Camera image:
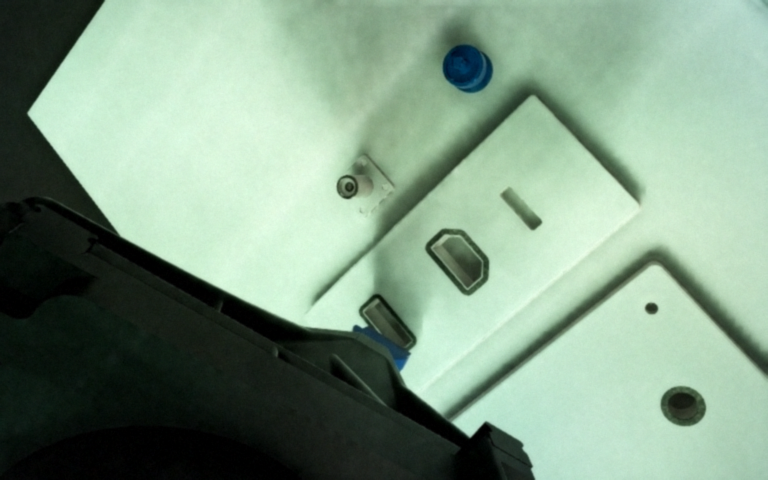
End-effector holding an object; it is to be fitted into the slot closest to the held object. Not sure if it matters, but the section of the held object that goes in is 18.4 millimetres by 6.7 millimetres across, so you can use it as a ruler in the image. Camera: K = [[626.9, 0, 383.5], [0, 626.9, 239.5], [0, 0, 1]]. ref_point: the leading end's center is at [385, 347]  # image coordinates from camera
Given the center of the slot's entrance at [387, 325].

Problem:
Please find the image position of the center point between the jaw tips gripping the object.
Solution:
[360, 355]
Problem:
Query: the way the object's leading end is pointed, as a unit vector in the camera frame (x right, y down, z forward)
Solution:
[0.36, -0.04, 0.93]
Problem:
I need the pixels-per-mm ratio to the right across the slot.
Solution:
2.6
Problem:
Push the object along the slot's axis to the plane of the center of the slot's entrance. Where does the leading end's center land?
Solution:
[393, 341]
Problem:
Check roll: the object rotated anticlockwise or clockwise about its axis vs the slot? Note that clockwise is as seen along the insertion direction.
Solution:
Anticlockwise
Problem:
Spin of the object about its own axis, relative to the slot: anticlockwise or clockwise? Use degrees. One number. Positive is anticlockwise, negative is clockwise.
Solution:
19.8
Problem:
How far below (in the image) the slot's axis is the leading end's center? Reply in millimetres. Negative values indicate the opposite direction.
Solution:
5
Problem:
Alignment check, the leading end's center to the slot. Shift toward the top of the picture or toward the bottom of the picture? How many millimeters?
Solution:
Up, 5 mm
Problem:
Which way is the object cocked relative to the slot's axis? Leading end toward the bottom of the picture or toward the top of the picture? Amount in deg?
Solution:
Down, 3.1°
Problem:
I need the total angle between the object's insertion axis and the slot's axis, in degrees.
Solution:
3.2°
